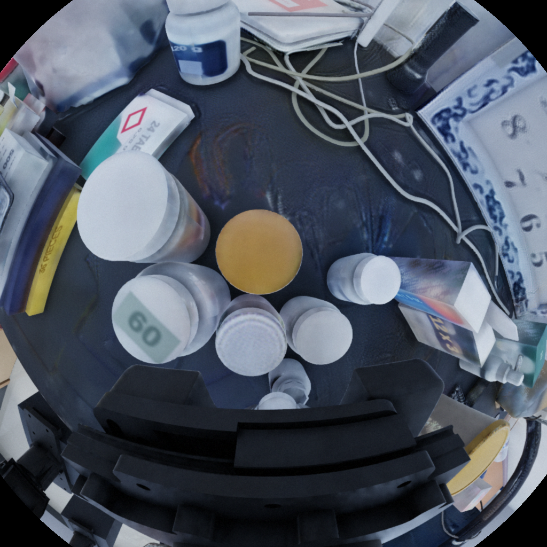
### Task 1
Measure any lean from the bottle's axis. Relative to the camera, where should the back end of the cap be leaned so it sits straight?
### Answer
Away from the camera
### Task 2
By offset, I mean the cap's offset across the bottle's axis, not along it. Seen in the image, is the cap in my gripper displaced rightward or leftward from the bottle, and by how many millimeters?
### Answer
Leftward, 13.0 mm
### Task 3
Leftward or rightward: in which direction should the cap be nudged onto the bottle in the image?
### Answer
Rightward
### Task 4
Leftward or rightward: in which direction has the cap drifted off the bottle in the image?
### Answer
Leftward
